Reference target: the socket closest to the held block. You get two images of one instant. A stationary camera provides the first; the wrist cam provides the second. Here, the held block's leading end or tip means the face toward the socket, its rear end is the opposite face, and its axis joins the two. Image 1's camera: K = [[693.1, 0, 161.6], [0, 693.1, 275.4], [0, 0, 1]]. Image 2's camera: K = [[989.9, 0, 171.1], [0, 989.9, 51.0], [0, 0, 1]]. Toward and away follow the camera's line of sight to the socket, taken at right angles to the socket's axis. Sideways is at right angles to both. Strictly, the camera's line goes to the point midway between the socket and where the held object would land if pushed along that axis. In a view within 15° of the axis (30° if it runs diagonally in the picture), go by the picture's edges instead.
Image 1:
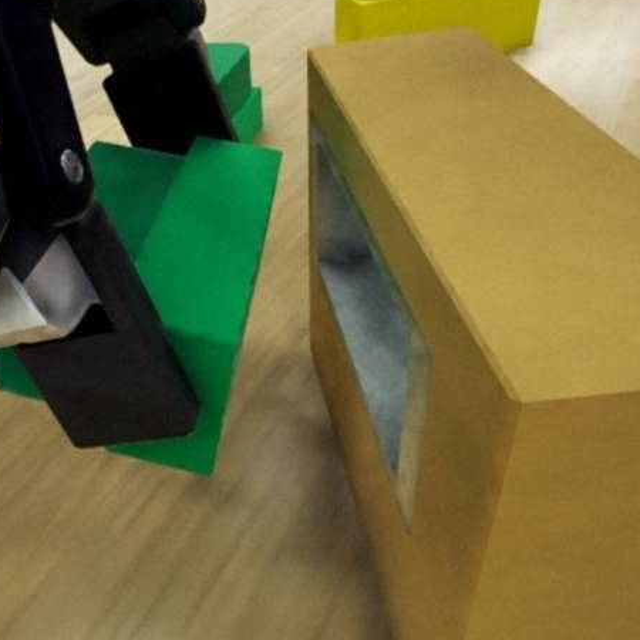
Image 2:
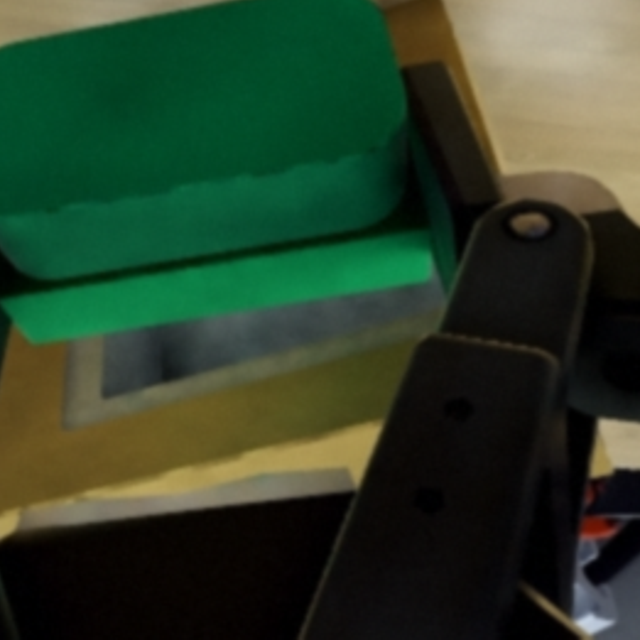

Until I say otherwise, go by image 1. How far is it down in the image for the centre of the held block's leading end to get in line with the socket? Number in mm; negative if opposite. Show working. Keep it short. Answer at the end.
Leading end at [251, 295], socket at [352, 290]
Gap along the axis ≈ 19.1 mm
Pushed straight in, it lands at [352, 283]
Its miss has a component of 6.6 px up in the image
Scale that way ≈ 5.3 px/mm
Offset = 6.6 / 5.3 = 1.2 mm
Answer: +1.2

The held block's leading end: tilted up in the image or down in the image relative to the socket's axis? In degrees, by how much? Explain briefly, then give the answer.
Leading end at [251, 295]
20 mm back along its center line: [149, 273]
If it were straight, that would be at [147, 307]
The difference has a component of 33.5 px up in the image
At about 5.19 px/mm, that's 33.5 / 5.19 = 6.5 mm
Its rear end leans asin(6.5 / 20) = 19° that way, so its leading end points down in the image
Answer: 19° down

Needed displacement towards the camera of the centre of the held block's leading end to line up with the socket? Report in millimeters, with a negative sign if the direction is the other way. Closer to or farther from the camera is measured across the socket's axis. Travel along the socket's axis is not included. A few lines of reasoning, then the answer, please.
Image 1: leading end at [251, 295], socket at [352, 290]
Image 2: leading end at [215, 222], socket at [261, 272]
Let g be the gap along the axis, d the offset away from image 1's camera, and s the offset downward in image 1
s ≈ -1.2 mm
In image 1 it looks 18.4 mm out along the axis: 0.98 g + 0.2 d = 18.4
In image 2 it looks -1.1 mm across the axis (right is positive): 0.98 d - 0.21 s = -1.1
Solving: g = 19.1 mm, d = -1.4 mm
Answer: -1.4

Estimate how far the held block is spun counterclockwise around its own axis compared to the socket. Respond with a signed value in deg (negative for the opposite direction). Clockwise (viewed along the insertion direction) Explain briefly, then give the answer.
Across its leading end, its midline runs from [239, 355] to [265, 226]
Matched to the socket, that would run from [239, 354] to [265, 226]
So it's rolled about 0°
Answer: 0

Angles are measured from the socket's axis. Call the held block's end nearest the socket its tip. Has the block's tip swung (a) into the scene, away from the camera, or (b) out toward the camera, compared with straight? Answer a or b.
b

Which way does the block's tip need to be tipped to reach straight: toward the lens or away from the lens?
Away from the lens, by 4°.
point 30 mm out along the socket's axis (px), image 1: [195, 308]
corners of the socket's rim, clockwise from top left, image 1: [317, 140], [411, 338], [396, 483], [317, 262]
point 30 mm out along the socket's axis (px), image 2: [187, 174]
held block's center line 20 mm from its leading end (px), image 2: [194, 164]
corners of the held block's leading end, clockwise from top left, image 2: [29, 171], [387, 107], [432, 281], [30, 345]
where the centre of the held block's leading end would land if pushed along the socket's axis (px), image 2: [261, 281]

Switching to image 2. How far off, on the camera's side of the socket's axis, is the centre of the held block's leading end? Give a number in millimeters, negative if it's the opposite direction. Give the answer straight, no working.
+1.5
